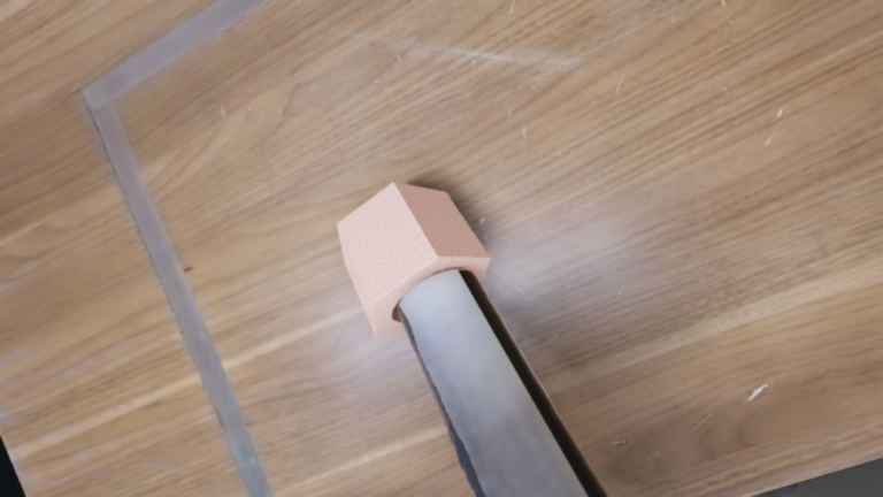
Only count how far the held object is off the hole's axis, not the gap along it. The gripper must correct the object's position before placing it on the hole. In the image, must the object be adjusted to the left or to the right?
To the left

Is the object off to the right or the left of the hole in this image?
The right

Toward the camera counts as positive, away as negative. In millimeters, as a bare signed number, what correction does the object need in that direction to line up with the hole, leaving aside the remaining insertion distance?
-7.0

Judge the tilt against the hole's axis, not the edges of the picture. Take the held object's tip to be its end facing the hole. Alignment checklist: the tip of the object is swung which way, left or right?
right
